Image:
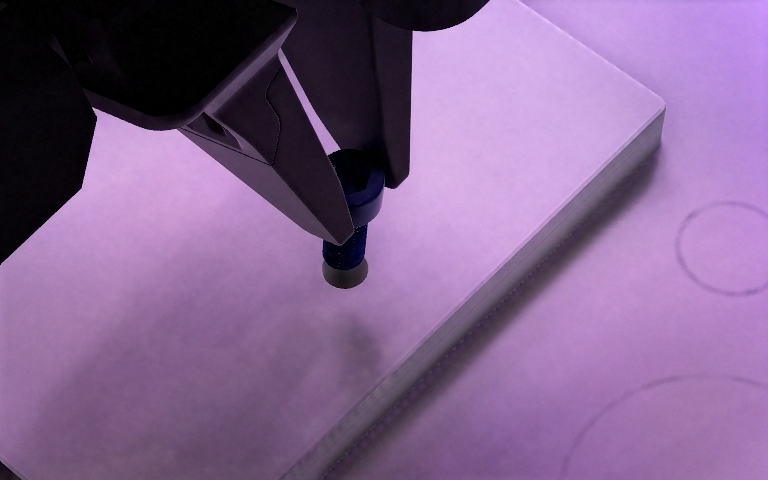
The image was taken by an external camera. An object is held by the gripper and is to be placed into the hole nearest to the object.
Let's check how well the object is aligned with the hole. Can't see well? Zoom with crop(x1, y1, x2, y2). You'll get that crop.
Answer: crop(220, 140, 460, 380)
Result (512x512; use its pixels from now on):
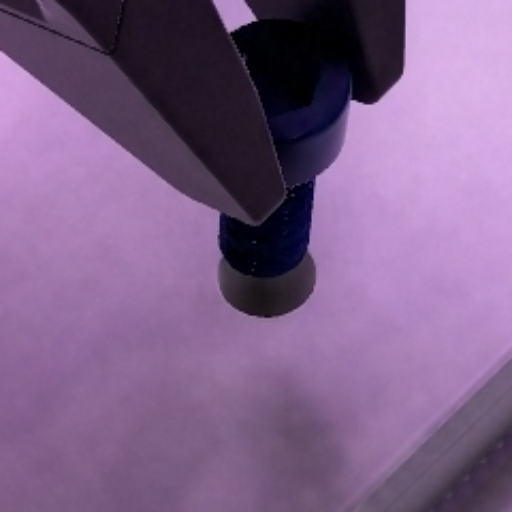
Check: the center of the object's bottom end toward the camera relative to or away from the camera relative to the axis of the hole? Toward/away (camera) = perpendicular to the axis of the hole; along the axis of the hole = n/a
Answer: Toward
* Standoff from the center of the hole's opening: 10.4 mm
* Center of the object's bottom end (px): [263, 241]
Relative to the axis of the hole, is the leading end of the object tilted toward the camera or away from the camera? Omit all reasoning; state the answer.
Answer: Away
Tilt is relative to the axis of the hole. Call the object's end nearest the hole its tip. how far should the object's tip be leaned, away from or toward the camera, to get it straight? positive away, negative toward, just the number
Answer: -3.7°
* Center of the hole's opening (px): [266, 274]
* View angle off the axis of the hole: 32.7°
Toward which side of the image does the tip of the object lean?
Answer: Left
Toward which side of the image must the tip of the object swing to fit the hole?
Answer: Right
